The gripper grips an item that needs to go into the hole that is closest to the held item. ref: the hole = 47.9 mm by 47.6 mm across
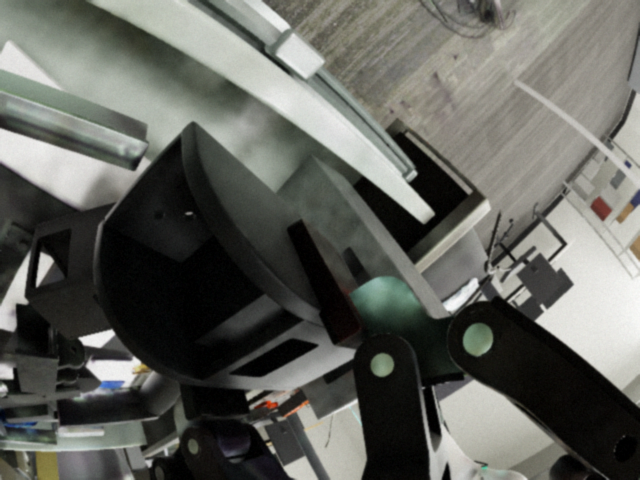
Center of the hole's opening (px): [338, 317]
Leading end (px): [315, 319]
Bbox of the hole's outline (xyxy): [286, 245, 406, 385]
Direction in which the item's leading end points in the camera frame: [0.47, 0.41, 0.78]
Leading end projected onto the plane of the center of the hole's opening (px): [340, 319]
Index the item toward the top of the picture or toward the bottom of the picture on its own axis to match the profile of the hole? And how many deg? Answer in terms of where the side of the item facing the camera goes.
2 degrees up
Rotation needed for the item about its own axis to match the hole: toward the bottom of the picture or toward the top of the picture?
Up
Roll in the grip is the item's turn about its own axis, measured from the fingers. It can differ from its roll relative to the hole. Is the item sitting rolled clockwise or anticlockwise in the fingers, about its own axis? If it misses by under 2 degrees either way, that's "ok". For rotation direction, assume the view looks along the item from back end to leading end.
ok
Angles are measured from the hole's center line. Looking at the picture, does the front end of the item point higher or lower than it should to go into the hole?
lower
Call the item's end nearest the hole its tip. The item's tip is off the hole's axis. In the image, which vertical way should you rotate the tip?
Up
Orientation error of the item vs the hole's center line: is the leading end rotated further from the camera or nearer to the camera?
Further
